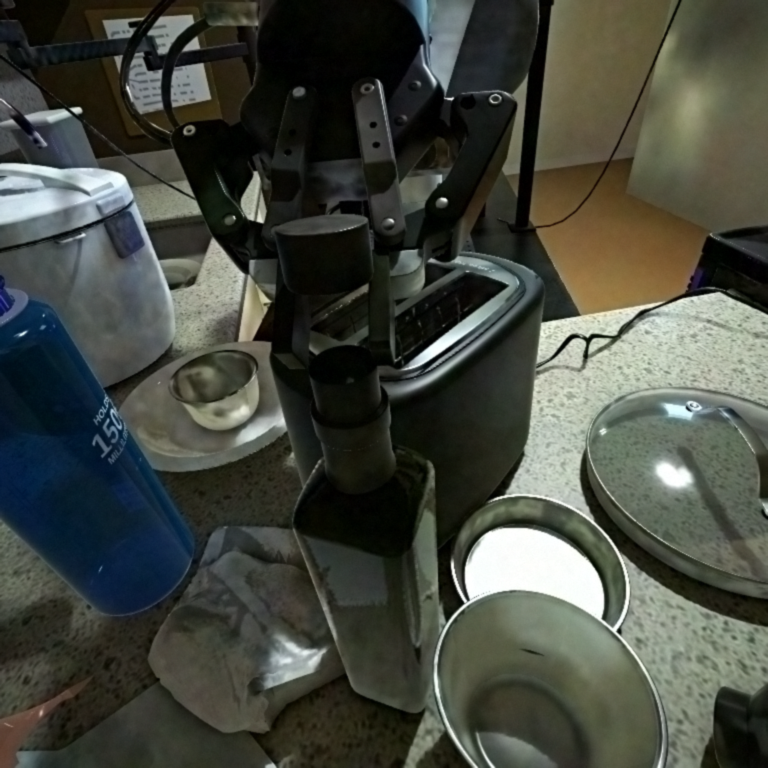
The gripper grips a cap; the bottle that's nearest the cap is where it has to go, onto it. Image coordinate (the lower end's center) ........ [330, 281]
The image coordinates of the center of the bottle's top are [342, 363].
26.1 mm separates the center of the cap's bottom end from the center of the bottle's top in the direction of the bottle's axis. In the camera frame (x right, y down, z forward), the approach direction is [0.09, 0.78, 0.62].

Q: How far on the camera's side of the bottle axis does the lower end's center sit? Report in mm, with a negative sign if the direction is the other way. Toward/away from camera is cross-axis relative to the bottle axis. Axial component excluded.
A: -12.0
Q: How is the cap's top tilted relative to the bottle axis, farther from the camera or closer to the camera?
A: farther
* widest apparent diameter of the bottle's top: 70 px
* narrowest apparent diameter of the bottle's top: 40 px
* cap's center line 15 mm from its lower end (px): [323, 236]
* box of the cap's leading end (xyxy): [286, 268, 373, 296]
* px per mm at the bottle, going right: 2.8
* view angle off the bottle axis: 55.1°
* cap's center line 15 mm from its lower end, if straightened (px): [322, 238]
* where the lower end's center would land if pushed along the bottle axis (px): [341, 345]
